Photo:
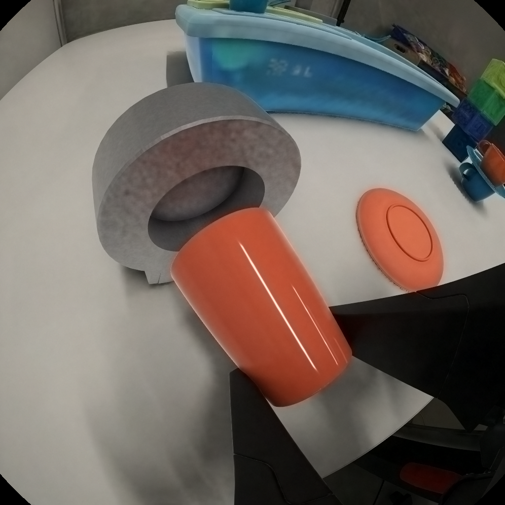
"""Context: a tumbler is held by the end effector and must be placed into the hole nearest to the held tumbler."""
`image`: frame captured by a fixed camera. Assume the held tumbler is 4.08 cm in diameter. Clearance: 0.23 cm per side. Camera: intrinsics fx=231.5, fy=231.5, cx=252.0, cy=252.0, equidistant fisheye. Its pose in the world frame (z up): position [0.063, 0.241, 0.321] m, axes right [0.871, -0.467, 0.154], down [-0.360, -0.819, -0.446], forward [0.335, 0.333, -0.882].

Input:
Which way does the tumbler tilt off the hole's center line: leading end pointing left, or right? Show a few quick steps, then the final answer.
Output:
Leading end at [223, 248]
50 mm back along its center line: [307, 370]
If it were straight, that would be at [294, 379]
The difference has a component of 15.2 px right
At about 3.17 px/mm, that's 15.2 / 3.17 = 4.8 mm
Its rear end leans asin(4.8 / 50) = 6° that way, so its leading end points left
Answer: Left

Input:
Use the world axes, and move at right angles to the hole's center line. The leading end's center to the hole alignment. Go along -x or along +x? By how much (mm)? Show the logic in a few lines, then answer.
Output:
Move right ≈ 1.0 mm, along [0.97, 0.00, 0.26]
Move farther from the camera ≈ -3.6 mm, along [0.26, 0.00, -0.97]
x: 1.0 × 0.97 + -3.6 × 0.26 = 0.0 mm
Answer: 0.0 mm

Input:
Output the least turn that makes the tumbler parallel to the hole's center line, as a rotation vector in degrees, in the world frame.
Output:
[0, 0, -6]

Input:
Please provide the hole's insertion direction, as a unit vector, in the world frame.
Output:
[0.00, 1.00, 0.00]

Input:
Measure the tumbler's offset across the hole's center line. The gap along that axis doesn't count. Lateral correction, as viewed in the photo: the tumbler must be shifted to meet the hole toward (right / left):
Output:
Right

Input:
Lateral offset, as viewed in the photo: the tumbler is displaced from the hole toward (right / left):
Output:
Left

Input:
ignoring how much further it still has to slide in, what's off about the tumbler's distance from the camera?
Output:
it's too far

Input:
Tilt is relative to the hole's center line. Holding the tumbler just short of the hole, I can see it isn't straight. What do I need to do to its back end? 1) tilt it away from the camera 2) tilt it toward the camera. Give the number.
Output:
2

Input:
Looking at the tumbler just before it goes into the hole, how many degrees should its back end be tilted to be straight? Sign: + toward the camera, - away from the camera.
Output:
+2°

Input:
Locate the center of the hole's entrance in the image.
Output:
[209, 215]

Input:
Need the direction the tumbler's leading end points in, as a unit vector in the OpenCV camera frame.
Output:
[-0.55, -0.78, 0.29]

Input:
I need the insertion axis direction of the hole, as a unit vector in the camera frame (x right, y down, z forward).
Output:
[-0.47, -0.82, 0.33]

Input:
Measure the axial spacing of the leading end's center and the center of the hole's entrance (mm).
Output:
12.6 mm

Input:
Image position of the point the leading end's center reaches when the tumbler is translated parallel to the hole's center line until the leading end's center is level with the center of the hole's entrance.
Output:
[209, 221]
